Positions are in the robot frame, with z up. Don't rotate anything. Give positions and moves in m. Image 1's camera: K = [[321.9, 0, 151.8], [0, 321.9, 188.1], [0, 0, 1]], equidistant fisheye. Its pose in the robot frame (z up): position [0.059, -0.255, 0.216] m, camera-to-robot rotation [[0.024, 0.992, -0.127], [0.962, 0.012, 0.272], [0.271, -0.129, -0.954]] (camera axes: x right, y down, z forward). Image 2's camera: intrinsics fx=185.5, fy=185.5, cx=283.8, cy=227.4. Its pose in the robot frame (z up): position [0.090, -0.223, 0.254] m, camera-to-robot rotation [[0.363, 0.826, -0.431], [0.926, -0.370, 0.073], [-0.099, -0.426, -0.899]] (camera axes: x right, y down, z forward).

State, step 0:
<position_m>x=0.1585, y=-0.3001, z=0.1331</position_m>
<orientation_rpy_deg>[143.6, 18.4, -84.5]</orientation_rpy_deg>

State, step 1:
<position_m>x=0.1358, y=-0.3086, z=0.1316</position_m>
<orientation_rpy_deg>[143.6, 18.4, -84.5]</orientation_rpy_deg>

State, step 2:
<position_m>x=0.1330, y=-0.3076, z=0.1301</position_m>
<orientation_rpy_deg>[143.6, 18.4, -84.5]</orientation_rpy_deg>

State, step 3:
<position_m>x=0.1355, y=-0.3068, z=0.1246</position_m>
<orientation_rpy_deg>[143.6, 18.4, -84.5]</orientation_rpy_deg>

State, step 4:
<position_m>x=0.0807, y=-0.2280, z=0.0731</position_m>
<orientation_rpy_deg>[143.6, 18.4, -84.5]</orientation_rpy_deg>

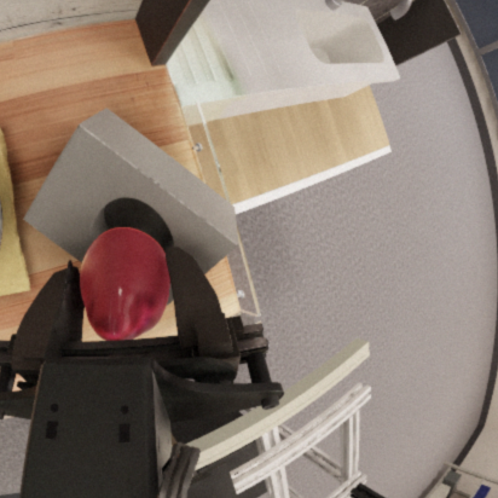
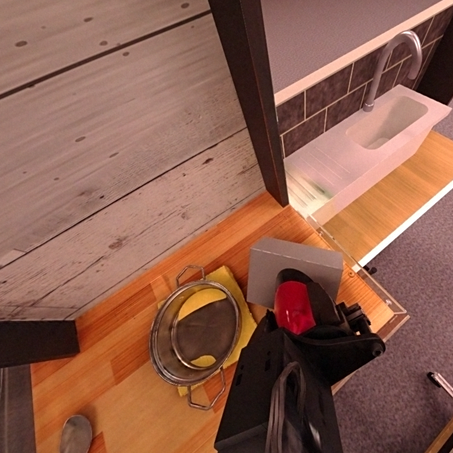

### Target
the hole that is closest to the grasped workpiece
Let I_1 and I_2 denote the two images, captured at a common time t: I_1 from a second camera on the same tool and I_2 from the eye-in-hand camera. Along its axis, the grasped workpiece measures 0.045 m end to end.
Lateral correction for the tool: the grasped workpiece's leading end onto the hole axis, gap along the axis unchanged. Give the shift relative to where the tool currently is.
x=-0.0052, y=-0.0008, z=0.0031

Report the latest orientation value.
[143.6, 18.4, -84.5]

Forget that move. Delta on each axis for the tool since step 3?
x=-0.0548, y=0.0788, z=-0.0515

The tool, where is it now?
x=0.0807, y=-0.2280, z=0.0731
